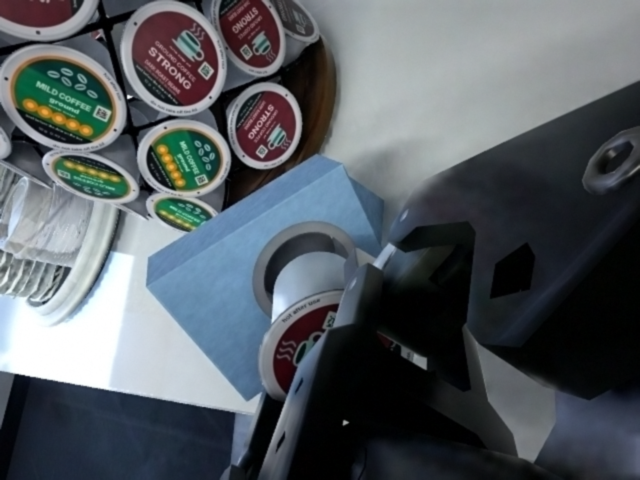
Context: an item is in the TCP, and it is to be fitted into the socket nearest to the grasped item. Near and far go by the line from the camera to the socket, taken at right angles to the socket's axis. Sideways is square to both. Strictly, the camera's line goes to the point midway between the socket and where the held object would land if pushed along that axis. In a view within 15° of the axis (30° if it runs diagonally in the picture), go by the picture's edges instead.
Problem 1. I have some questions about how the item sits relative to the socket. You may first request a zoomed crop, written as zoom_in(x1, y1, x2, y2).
zoom_in(190, 210, 360, 380)
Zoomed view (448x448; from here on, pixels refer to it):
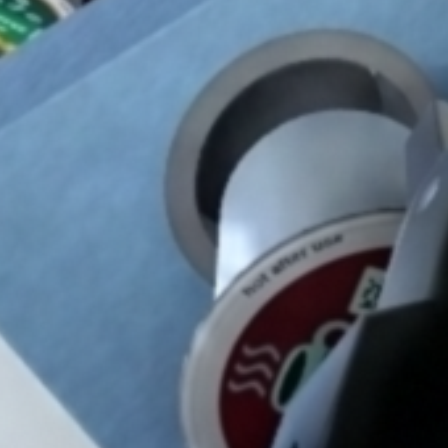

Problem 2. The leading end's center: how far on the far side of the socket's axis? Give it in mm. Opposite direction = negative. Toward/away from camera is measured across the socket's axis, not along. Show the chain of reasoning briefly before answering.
Leading end at (335, 209), socket at (314, 174)
Gap along the axis ≈ 7.1 mm
Pushed straight in, it lands at (320, 191)
Its miss has a component of 16.4 px away from the camera
Scale that way ≈ 5.21 px/mm
Offset = 16.4 / 5.21 = 3.1 mm
Final answer: 3.1

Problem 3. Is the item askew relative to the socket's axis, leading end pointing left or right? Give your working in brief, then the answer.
Leading end at (335, 209)
20 mm back along its center line: (356, 281)
If it were straight, that would be at (385, 271)
The difference has a component of 28.3 px left
At about 7.14 px/mm, that's 28.3 / 7.14 = 4.0 mm
Its back end leans asin(4.0 / 20) = 12° that way, so its leading end points right
Final answer: Right
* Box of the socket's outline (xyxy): [195, 59, 424, 283]
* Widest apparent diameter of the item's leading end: 226 px
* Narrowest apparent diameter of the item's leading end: 197 px
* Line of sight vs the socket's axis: 31°
